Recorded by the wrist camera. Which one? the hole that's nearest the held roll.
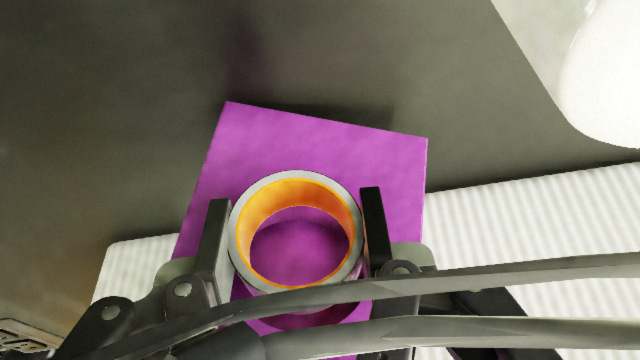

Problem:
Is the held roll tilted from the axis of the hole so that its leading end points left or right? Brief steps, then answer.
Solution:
Leading end at (300,252)
20 mm back along its center line: (297,233)
If it were straight, that would be at (303,227)
The difference has a component of 4.7 px left
At about 2.95 px/mm, that's 4.7 / 2.95 = 1.6 mm
Its back end leans asin(1.6 / 20) = 5° that way, so its leading end points right
Answer: right
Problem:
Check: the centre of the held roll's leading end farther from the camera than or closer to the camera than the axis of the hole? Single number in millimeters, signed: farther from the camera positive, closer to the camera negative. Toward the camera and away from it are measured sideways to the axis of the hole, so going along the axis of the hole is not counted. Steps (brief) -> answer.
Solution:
Leading end at (300,252), hole at (300,263)
Gap along the axis ≈ 3.4 mm
Pushed straight in, it lands at (299,255)
Its miss has a component of 7.6 px farther from the camera
Scale that way ≈ 2.46 px/mm
Offset = 7.6 / 2.46 = 3.1 mm
Answer: +3.1
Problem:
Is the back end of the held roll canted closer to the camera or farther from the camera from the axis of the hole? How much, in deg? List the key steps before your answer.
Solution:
If it were straight, the held roll would be seen about 25° from end-on
It's seen about 18° from end-on
Its back end leans 25 - 18 = 7° closer to the camera, so its leading end points farther from the camera
Answer: 7° closer
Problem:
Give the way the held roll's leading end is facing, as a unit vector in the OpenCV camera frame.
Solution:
[0.00, 0.44, 0.90]
